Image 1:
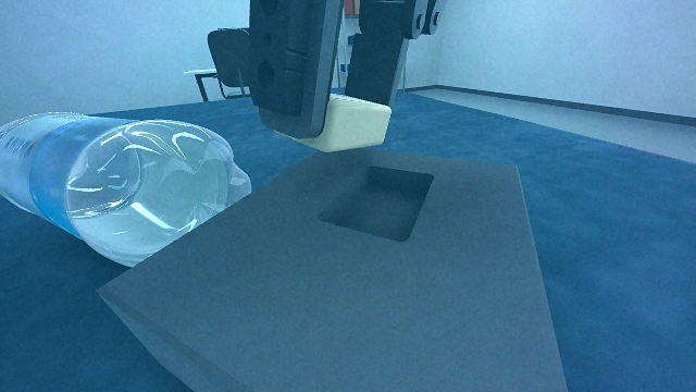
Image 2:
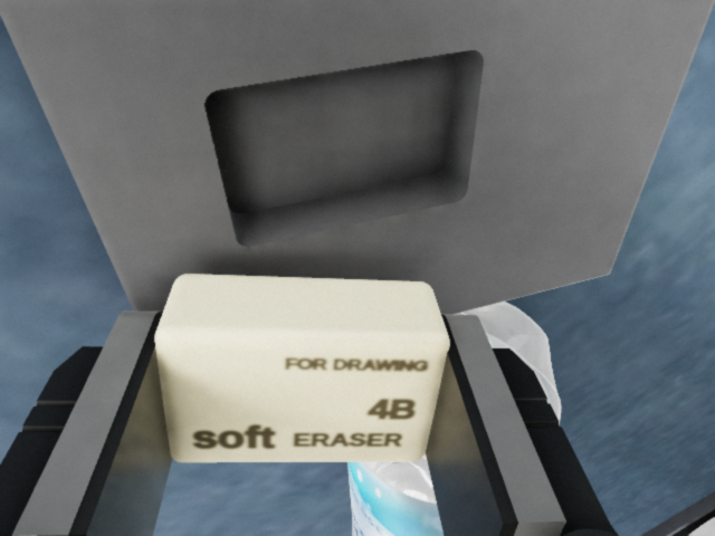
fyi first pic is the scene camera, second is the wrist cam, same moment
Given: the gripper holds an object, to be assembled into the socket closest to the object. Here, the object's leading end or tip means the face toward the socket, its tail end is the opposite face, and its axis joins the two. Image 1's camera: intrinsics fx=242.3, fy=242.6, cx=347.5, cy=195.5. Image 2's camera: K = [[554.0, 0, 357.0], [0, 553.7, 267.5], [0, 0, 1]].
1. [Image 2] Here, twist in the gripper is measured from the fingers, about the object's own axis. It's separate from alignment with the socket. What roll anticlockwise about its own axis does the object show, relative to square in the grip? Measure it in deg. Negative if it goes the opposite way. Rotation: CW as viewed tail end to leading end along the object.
-1
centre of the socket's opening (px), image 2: (354, 154)
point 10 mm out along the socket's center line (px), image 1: (382, 166)
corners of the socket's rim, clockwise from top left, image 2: (201, 92), (485, 47), (466, 200), (237, 249)

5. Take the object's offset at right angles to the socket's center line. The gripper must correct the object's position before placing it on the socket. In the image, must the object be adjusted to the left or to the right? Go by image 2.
To the right

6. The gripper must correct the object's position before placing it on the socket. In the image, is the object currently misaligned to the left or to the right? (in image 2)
To the left
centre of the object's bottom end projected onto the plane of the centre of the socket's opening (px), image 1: (335, 168)
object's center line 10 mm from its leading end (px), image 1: (337, 113)
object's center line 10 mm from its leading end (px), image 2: (303, 379)

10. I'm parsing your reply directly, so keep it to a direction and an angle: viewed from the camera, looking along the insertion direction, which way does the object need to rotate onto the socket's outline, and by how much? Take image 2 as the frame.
counterclockwise 9°

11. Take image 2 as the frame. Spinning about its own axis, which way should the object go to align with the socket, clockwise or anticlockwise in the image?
It should go anticlockwise.
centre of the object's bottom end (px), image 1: (333, 139)

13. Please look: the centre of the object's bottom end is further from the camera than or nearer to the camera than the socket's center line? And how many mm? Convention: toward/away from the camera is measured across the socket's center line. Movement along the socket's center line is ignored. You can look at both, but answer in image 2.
further, 21.6 mm

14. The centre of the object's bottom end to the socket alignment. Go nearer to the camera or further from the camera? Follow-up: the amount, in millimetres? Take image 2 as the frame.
nearer, 21.6 mm
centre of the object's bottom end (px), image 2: (303, 337)
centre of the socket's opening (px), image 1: (382, 194)

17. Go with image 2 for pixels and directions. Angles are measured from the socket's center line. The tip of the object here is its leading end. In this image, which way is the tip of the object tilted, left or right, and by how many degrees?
Right, 9 degrees

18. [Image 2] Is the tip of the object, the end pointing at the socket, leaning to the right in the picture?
Yes
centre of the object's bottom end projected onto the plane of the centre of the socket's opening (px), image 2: (288, 288)
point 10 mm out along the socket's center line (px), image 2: (374, 189)

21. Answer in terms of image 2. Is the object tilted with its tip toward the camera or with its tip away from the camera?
It's tilted 13° with its tip away from the camera.

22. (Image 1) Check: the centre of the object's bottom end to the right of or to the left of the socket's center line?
left

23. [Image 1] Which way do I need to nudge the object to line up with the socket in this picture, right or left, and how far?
Right, 16.9 mm

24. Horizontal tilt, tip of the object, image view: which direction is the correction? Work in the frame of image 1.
Right

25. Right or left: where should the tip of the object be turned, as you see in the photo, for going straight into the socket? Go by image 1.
right
